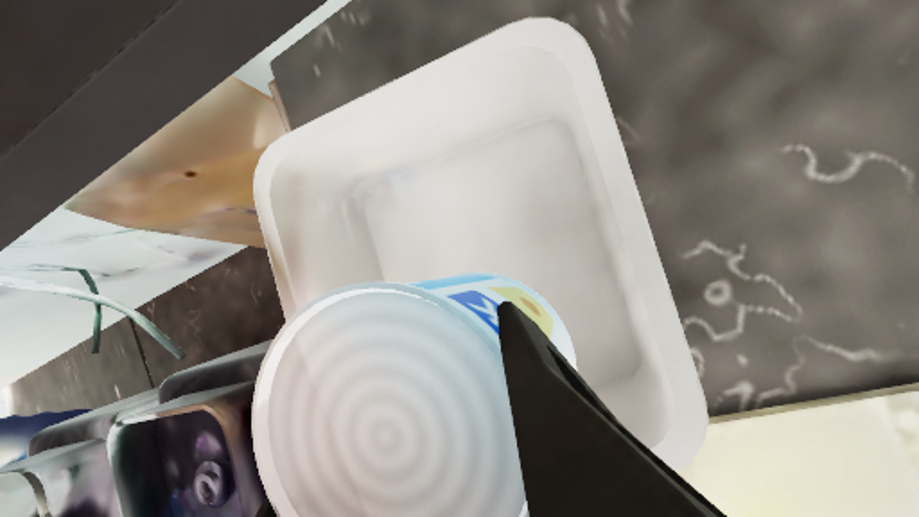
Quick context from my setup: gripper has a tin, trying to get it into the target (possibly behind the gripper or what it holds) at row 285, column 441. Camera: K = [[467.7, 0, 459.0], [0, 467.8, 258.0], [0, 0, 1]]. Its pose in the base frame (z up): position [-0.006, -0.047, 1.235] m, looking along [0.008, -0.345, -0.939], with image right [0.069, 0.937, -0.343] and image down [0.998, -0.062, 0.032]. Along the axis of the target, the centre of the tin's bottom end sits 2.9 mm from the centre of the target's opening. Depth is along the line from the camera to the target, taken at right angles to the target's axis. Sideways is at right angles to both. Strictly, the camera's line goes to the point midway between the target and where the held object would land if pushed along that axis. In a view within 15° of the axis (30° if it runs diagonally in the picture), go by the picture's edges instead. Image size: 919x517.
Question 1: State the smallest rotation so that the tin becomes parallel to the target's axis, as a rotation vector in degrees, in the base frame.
[1, 2, 0]
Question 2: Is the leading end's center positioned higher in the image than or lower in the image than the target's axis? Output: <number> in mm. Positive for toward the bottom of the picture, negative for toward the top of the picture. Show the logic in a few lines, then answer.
Leading end at (480, 365), target at (441, 285)
Gap along the axis ≈ 2.9 mm
Pushed straight in, it lands at (482, 363)
Its miss has a component of 88.0 px toward the bottom of the picture
Scale that way ≈ 2.5 px/mm
Offset = 88.0 / 2.5 = 35.2 mm
=> 35.2
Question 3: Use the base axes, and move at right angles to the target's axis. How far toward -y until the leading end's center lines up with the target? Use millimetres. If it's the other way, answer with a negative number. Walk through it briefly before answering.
Move toward the bottom of the picture ≈ -35.2 mm, along [0.92, 0.39, 0.00]
Move further from the camera ≈ 1.3 mm, along [0.39, -0.92, 0.00]
y: -35.2 × 0.39 + 1.3 × -0.92 = -14.9 mm
=> 14.9
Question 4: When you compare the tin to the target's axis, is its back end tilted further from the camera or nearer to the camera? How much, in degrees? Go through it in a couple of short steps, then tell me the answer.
If it were straight, the tin would be seen about 23° from end-on
It's seen about 21° from end-on
Its back end leans 23 - 21 = 2° nearer to the camera, so its leading end points further from the camera
=> nearer, 2 deg
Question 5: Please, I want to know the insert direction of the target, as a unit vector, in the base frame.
[0.00, 0.00, -1.00]
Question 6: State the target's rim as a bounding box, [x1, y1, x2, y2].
[259, 26, 692, 498]
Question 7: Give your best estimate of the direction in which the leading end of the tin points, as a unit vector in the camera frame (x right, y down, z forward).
[0.33, 0.00, 0.94]
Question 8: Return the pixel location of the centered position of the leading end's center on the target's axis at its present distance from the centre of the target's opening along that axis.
(439, 286)
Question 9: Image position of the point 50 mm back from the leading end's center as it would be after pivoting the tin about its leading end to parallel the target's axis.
(428, 407)
